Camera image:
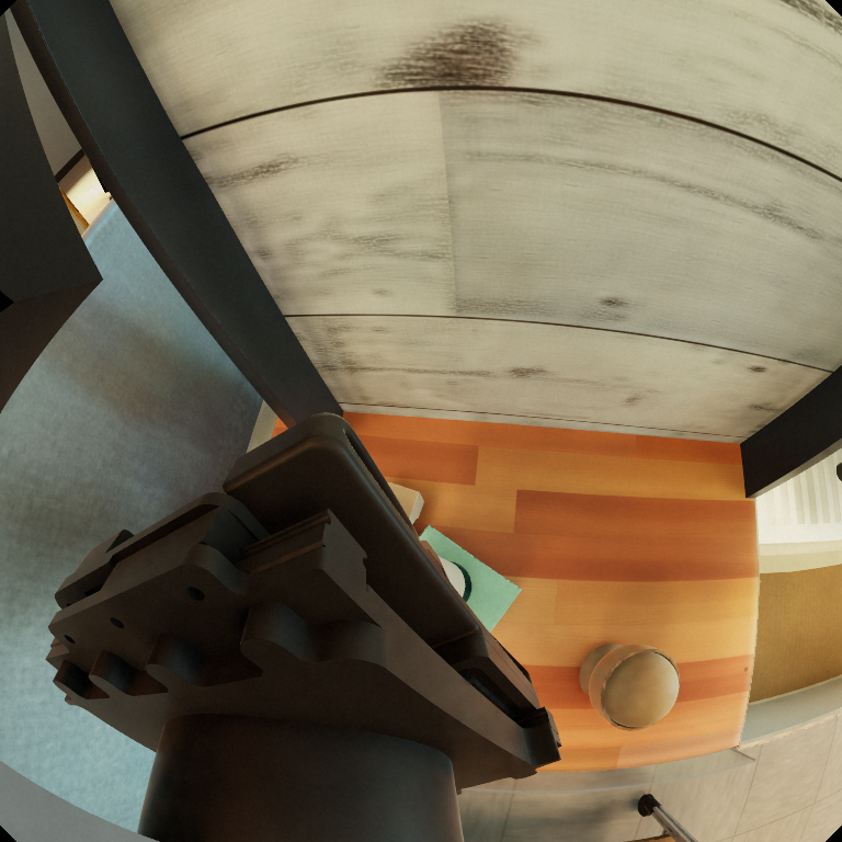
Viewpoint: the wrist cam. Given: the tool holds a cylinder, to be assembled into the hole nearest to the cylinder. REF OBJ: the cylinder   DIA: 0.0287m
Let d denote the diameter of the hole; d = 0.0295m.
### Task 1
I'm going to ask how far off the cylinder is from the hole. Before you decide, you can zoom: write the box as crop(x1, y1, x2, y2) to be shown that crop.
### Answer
crop(370, 500, 500, 630)
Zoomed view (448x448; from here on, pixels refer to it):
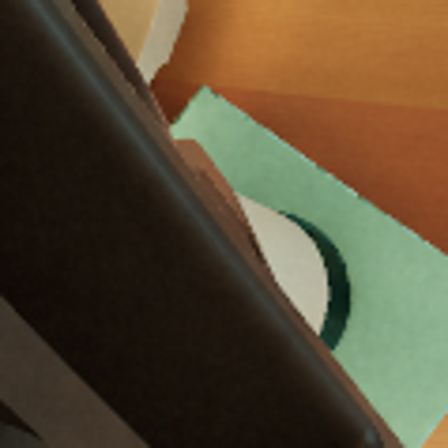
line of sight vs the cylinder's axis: 19 deg
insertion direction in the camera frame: [0.11, 0.40, 0.91]
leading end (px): (240, 294)
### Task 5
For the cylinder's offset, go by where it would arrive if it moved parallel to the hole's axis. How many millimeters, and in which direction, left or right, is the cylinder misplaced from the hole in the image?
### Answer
2.8 mm, left
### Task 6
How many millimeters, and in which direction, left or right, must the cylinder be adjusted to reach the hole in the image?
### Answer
2.8 mm, right
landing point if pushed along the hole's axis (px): (243, 295)
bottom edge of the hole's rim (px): (261, 385)
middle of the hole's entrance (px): (261, 297)
